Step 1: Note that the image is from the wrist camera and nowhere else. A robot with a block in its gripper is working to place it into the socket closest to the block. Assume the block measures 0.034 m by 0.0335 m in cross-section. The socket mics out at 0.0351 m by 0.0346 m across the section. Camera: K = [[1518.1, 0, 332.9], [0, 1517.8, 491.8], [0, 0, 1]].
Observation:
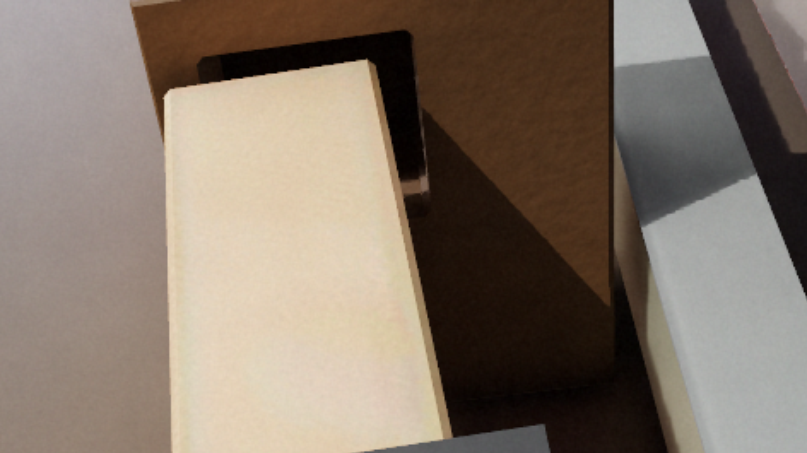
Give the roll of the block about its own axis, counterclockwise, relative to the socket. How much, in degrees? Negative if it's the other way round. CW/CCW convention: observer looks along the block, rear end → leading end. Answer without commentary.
-0.7
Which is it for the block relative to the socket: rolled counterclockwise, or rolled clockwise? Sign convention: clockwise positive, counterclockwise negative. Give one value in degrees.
0.7
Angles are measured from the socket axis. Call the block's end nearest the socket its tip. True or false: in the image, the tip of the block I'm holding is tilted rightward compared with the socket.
False
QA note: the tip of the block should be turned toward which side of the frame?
Right
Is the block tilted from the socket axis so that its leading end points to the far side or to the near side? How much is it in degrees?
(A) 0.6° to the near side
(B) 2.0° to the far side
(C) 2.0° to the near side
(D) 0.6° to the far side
C
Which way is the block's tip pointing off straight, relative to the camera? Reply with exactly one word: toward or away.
toward
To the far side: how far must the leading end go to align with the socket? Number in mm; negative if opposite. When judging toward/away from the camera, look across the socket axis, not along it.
-2
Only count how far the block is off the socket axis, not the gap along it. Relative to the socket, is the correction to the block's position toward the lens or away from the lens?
Toward the lens
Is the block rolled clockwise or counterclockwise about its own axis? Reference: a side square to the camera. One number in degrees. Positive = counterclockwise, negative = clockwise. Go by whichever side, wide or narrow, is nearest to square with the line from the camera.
2.3
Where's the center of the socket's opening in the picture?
[318, 140]
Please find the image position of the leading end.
[283, 162]
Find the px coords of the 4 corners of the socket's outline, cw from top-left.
[194, 57], [413, 28], [432, 216], [233, 241]
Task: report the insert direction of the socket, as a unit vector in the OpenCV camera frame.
[-0.03, -0.70, 0.72]
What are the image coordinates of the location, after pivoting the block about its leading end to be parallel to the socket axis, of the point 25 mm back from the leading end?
[284, 251]
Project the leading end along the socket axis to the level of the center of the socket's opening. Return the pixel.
[283, 153]
